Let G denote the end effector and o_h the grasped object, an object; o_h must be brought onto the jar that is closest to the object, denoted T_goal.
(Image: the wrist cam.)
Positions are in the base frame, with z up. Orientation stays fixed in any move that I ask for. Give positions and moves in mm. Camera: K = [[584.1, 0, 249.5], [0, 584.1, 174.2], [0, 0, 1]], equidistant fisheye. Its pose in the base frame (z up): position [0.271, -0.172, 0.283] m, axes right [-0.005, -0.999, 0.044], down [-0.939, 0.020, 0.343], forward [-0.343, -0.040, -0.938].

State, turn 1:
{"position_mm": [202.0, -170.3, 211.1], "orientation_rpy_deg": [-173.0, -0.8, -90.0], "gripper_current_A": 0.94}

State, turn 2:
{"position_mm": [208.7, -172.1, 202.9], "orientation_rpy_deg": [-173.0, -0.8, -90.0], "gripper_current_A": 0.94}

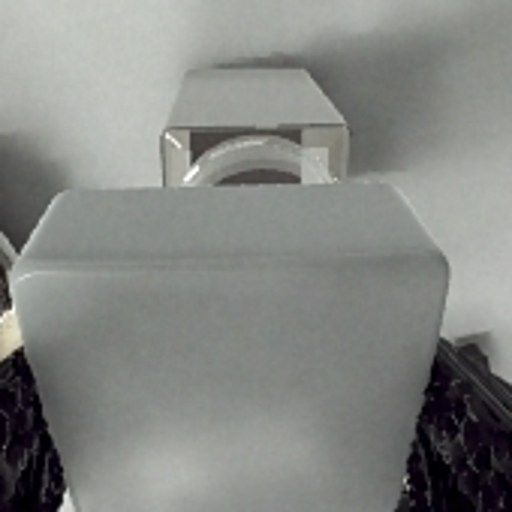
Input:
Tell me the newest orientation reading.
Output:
[-173.0, -0.8, -90.0]

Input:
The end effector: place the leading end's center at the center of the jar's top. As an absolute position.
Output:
[196.8, -181.6, 143.9]

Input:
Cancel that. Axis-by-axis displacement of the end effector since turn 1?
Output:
[6.7, -1.8, -8.2]
